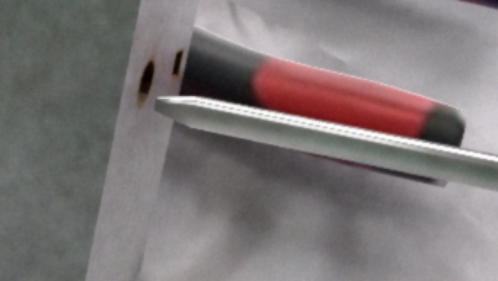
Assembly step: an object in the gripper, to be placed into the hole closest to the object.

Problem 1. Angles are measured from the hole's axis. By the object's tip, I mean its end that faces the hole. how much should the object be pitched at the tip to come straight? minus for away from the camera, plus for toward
+3°
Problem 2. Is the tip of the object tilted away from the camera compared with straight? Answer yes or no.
yes
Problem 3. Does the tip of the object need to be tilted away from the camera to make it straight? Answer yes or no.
no
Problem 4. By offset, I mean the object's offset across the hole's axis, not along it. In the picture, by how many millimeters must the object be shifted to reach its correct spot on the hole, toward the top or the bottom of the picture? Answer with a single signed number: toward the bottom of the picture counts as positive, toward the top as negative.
-3.0 mm
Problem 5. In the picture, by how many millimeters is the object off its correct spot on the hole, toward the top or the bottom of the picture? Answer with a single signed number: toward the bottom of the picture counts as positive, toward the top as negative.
+3.0 mm
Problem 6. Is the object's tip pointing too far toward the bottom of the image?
Yes
